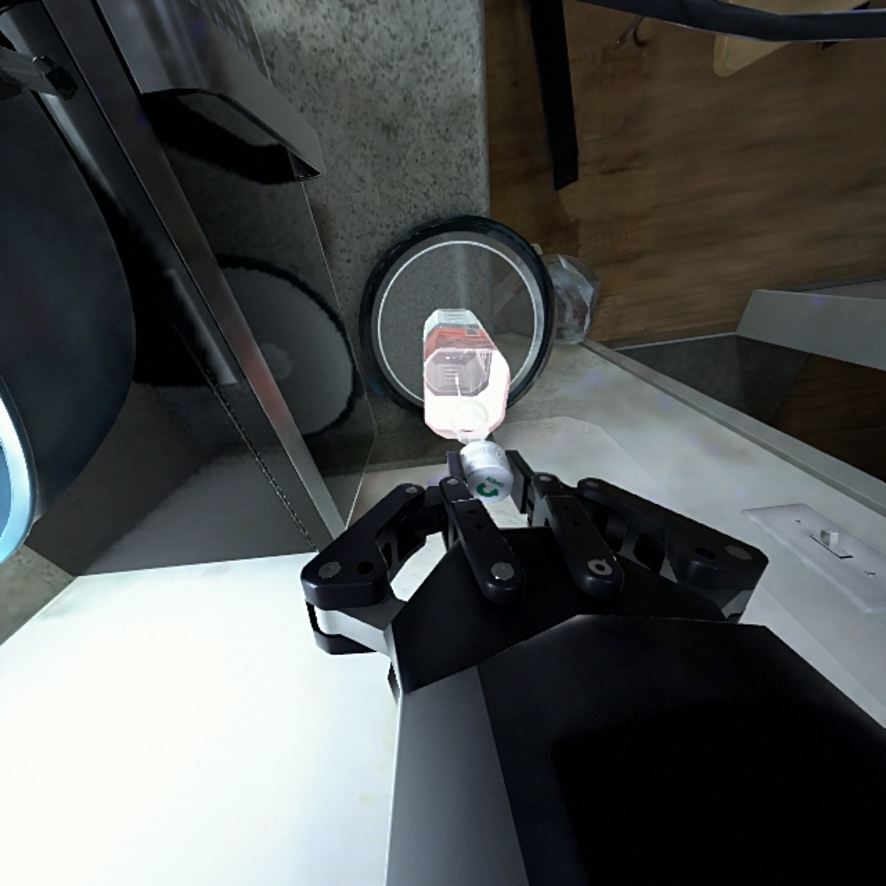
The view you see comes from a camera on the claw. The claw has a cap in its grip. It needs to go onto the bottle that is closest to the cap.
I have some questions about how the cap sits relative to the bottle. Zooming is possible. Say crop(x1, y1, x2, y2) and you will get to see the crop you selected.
crop(380, 360, 520, 500)
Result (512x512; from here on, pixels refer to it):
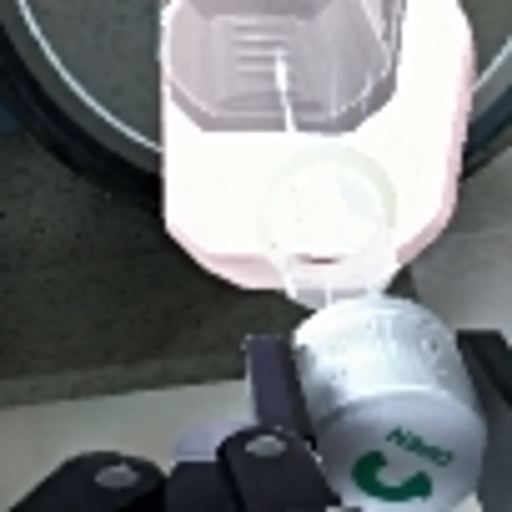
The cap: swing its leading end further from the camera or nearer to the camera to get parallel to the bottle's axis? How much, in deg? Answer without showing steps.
Further, 1°
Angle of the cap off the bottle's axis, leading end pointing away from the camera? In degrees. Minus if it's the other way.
-1
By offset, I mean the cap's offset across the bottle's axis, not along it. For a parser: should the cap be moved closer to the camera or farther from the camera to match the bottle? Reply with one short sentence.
It should be moved farther from the camera.
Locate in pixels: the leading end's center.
(365, 370)
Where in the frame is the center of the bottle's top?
(338, 264)
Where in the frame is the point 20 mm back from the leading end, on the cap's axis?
(385, 451)
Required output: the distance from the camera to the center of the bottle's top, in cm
20.7 cm
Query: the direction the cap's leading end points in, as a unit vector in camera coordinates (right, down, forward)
[-0.05, -0.56, 0.83]
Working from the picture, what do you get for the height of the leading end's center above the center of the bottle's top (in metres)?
0.0383 m
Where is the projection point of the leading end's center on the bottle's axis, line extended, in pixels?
(364, 380)
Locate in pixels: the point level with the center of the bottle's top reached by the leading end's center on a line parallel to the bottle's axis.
(339, 255)
